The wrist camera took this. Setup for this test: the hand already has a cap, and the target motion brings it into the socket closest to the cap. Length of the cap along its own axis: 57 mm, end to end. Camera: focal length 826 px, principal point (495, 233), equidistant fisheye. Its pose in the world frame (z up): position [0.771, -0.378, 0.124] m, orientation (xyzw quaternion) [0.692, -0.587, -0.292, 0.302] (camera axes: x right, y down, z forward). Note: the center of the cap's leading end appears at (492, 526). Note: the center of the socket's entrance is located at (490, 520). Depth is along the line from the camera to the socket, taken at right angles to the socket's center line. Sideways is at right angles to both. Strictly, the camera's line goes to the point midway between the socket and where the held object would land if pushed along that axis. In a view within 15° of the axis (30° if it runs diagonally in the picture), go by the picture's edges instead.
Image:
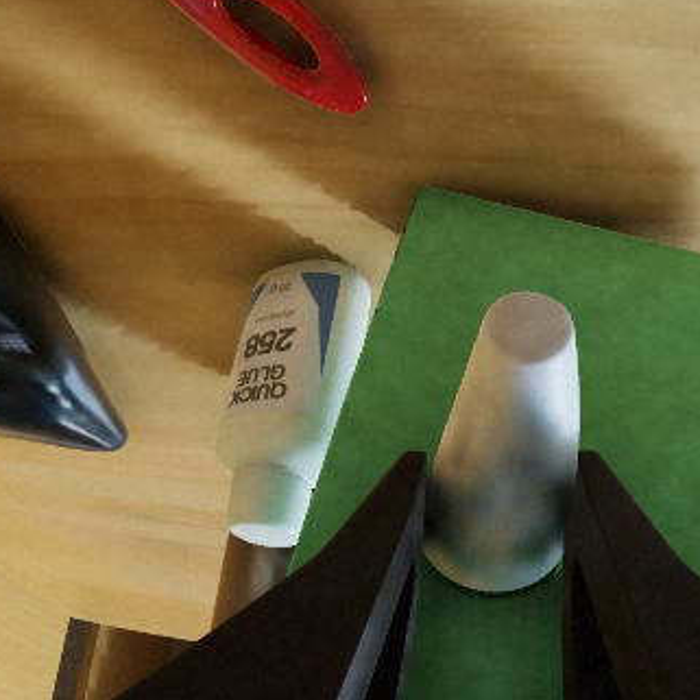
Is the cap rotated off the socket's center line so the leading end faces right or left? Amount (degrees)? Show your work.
Leading end at (492, 526)
50 mm back along its center line: (523, 358)
If it were straight, that would be at (558, 364)
The difference has a component of 34.9 px left
At about 9.68 px/mm, that's 34.9 / 9.68 = 3.6 mm
Its tail end leans asin(3.6 / 50) = 4° that way, so its leading end points right
Answer: Right, 4°
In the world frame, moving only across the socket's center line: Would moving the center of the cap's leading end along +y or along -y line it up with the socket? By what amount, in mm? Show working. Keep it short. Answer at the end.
Move right ≈ -0.6 mm, along [0.00, -0.95, 0.30]
Move farther from the camera ≈ 4.7 mm, along [0.00, -0.30, -0.95]
y: -0.6 × -0.95 + 4.7 × -0.3 = -0.8 mm
Answer: -y, 0.8 mm
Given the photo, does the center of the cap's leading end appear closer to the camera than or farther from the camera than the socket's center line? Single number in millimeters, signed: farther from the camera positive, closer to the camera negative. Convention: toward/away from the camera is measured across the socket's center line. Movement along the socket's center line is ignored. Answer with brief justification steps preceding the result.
Leading end at (492, 526), socket at (490, 520)
Gap along the axis ≈ 9.7 mm
Pushed straight in, it lands at (484, 545)
Its miss has a component of 25.8 px closer to the camera
Scale that way ≈ 5.52 px/mm
Offset = 25.8 / 5.52 = 4.7 mm
Answer: -4.7
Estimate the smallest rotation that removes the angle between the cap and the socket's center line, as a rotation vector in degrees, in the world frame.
[0, 0, -4]
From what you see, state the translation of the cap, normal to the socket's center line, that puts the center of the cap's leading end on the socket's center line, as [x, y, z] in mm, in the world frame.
[0.0, -0.8, -4.6]
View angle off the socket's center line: 21°
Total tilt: 4°
